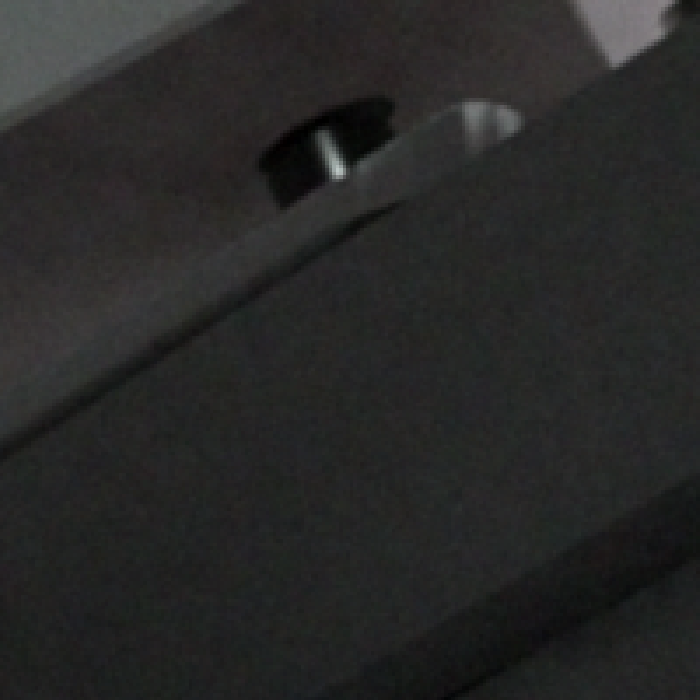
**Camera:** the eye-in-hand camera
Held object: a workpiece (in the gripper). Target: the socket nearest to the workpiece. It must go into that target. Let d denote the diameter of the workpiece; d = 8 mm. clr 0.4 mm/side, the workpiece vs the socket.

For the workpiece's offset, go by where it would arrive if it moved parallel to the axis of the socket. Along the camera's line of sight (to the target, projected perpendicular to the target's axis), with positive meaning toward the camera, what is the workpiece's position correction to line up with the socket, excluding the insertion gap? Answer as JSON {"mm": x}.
{"mm": 2}
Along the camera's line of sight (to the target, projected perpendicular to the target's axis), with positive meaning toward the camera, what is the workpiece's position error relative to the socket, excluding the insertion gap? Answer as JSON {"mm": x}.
{"mm": -2}
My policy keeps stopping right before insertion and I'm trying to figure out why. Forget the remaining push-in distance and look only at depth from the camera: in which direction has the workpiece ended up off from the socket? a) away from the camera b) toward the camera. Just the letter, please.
a
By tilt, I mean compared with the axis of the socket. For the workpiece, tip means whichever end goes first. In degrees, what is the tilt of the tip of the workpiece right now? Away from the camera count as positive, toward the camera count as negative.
+6°
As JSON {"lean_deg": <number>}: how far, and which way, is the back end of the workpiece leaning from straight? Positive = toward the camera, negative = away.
{"lean_deg": 6}
